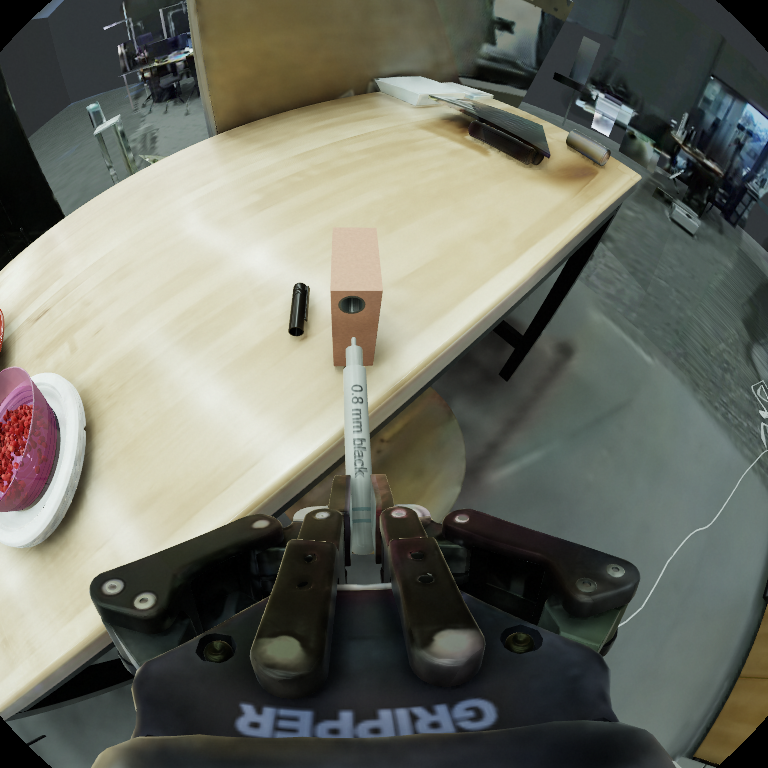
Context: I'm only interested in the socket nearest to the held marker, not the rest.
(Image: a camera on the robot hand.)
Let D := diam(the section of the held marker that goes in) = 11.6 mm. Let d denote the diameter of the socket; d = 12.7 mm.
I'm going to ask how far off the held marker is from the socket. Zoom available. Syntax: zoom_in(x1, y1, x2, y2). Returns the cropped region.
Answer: zoom_in(260, 260, 420, 420)
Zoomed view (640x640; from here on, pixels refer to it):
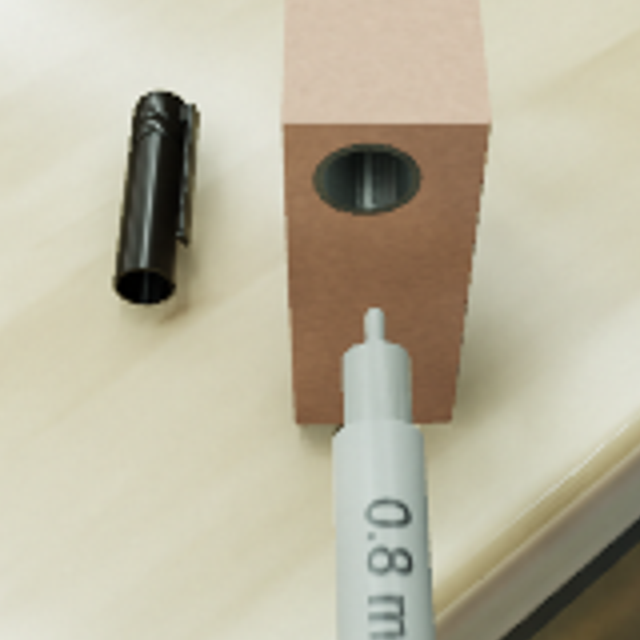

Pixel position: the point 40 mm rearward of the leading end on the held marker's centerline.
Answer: (384, 581)

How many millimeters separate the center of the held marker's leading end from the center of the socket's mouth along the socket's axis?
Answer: 21 mm

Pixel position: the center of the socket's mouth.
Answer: (367, 180)

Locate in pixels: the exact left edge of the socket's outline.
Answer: (322, 181)

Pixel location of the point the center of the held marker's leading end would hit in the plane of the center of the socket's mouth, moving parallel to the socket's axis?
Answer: (371, 189)

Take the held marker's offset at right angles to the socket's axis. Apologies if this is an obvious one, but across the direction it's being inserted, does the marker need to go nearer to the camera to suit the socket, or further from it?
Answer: nearer

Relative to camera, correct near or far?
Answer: Near

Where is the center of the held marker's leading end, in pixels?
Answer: (374, 309)
